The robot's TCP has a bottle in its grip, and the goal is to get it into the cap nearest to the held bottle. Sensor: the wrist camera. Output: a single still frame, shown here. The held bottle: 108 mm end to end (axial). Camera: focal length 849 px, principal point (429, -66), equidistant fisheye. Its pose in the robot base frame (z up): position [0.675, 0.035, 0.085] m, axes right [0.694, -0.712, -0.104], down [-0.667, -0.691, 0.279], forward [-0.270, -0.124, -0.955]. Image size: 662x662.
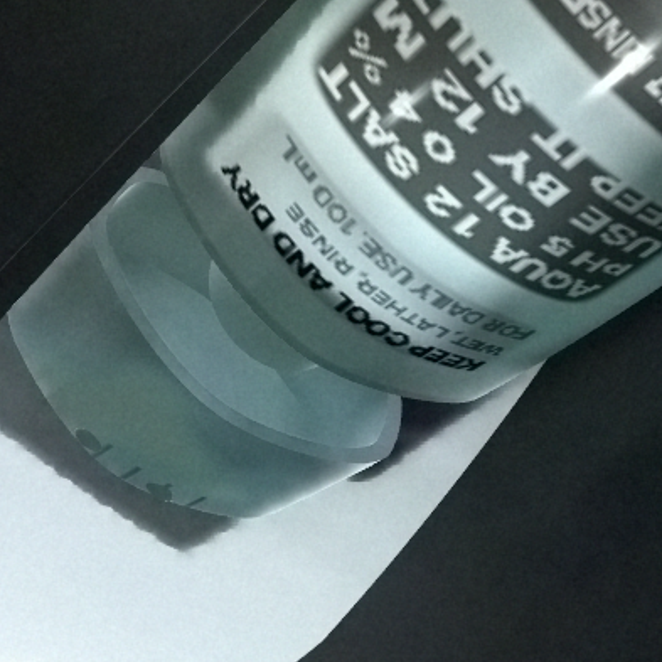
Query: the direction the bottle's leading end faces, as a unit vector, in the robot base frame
[-0.99, -0.04, -0.10]
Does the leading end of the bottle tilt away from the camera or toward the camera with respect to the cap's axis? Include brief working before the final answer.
If it were straight, the bottle would be seen about 50° from end-on
It's seen about 44° from end-on
Its rear end leans 50 - 44 = 6° toward the camera, so its leading end points away from the camera
Answer: Away
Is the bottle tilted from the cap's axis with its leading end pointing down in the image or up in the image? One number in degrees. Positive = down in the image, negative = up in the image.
0
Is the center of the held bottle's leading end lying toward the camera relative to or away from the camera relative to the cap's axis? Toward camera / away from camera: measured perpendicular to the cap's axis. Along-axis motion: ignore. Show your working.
Leading end at (274, 300), cap at (254, 320)
Gap along the axis ≈ 2.2 mm
Pushed straight in, it lands at (263, 309)
Its miss has a component of 13.6 px away from the camera
Scale that way ≈ 5.58 px/mm
Offset = 13.6 / 5.58 = 2.4 mm
Answer: Away
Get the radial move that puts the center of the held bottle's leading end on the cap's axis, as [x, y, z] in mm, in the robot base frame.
[0.0, 0.5, 2.4]
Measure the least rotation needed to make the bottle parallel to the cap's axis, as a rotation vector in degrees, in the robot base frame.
[0, 6, -2]
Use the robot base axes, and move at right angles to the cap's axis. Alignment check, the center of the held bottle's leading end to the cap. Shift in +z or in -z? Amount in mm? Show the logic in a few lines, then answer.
Move down in the image ≈ 0.4 mm, along [0.00, -0.93, 0.36]
Move away from the camera ≈ -2.4 mm, along [0.00, -0.36, -0.93]
z: 0.4 × 0.36 + -2.4 × -0.93 = 2.4 mm
Answer: +z, 2.4 mm
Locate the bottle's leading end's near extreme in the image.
(227, 335)
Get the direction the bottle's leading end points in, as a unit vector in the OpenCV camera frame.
[-0.65, 0.66, 0.37]
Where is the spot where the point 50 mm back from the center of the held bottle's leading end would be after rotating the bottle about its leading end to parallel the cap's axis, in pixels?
(616, 25)
